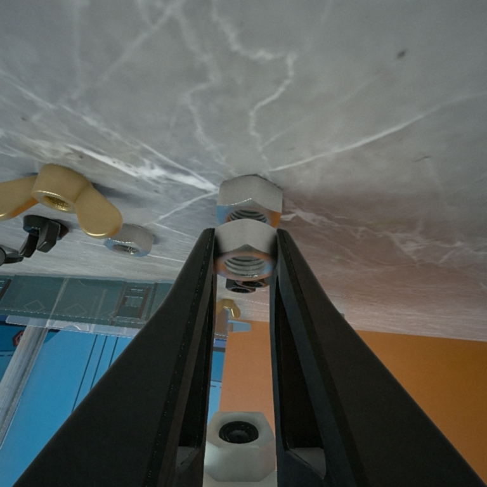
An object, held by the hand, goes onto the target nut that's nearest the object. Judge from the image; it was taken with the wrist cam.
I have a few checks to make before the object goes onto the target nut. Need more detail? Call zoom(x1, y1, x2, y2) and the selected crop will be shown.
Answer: zoom(200, 160, 330, 290)
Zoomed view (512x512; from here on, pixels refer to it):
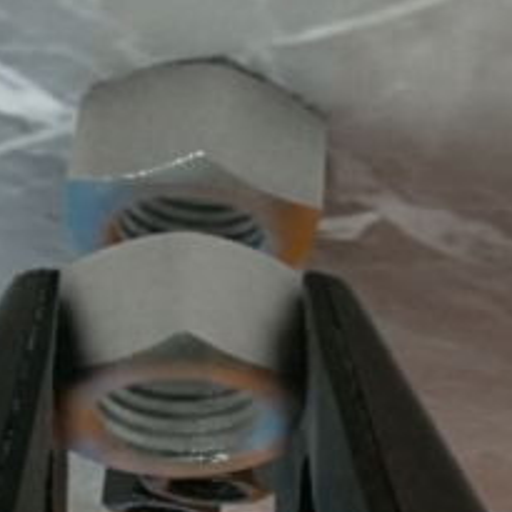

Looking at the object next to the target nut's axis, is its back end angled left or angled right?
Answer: right

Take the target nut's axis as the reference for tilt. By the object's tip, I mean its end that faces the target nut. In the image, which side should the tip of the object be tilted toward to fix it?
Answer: Right

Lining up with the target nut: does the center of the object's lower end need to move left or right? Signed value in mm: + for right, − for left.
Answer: 0.2

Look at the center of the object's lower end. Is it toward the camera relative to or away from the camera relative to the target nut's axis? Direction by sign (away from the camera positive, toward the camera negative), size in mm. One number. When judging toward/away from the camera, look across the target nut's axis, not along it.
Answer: 0.2

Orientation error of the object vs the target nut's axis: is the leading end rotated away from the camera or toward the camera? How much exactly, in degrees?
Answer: away, 9 deg

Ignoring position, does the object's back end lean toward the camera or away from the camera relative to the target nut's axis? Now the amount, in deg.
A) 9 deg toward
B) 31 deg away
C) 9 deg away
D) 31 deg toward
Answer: A
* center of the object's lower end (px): [179, 308]
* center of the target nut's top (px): [187, 243]
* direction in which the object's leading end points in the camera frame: [0.01, -0.84, 0.54]
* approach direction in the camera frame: [0.10, -0.91, 0.40]
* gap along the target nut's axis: 6.9 mm
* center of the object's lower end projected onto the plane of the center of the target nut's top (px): [186, 244]
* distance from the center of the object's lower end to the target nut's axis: 0.2 mm
